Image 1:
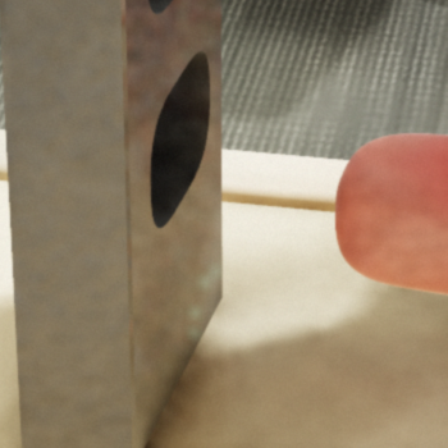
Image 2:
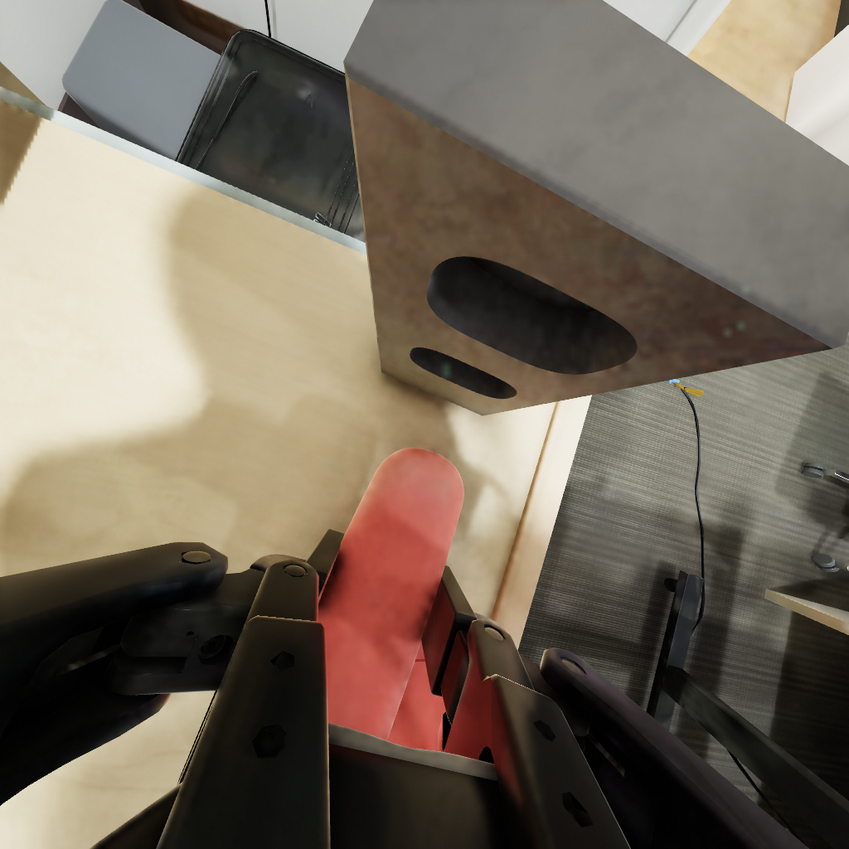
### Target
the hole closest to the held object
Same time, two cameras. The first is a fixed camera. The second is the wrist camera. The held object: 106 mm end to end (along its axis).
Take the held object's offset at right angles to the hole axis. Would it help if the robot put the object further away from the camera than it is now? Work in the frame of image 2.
No
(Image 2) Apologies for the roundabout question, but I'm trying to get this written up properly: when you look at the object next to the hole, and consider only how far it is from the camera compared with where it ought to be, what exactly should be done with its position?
Move it closer to the camera
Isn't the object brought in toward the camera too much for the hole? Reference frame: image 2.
No
